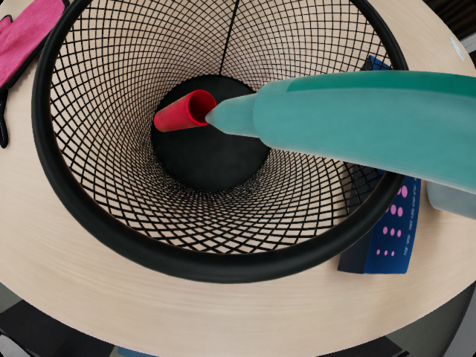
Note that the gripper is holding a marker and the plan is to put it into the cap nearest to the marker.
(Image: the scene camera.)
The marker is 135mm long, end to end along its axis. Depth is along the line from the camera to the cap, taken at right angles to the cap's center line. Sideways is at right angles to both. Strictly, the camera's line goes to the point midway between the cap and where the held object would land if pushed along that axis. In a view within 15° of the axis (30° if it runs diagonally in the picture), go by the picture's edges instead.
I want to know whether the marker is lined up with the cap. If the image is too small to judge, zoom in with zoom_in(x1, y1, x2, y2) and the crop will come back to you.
zoom_in(140, 70, 270, 200)
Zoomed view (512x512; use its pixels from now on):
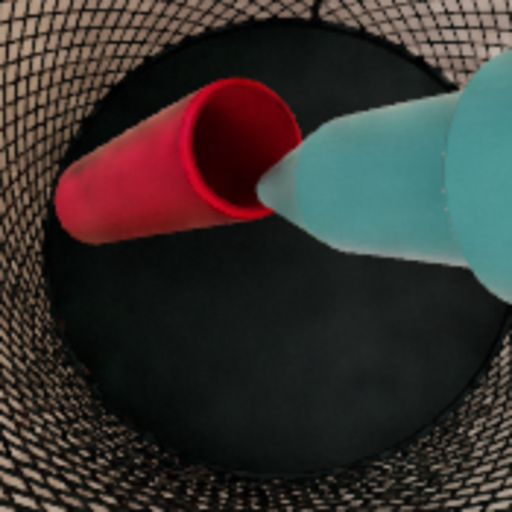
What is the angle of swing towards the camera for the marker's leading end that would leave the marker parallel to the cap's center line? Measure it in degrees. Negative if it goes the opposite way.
+9
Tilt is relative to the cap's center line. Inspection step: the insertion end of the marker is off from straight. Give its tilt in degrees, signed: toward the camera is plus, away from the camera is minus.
-9°
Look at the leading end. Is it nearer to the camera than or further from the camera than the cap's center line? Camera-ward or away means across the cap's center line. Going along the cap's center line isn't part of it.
Nearer
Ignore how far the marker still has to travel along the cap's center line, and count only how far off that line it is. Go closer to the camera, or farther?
Farther.
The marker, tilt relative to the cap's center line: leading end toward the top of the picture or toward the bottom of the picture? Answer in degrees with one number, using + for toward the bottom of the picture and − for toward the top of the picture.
-4
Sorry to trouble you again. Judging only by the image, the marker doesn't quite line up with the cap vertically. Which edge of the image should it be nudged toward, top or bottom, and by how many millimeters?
Top, 5 mm
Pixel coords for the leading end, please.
(269, 189)
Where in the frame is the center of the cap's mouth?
(246, 147)
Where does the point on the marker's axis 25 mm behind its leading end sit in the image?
(435, 180)
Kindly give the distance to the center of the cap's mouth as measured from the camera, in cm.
9.1 cm
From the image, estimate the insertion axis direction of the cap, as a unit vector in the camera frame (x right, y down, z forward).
[-0.69, -0.10, 0.72]
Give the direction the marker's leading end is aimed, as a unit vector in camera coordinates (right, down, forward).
[-0.58, -0.22, 0.79]
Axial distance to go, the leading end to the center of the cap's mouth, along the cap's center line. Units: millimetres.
12 mm
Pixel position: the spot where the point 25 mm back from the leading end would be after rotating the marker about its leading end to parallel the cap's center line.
(470, 148)
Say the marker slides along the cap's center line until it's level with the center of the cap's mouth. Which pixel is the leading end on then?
(207, 205)
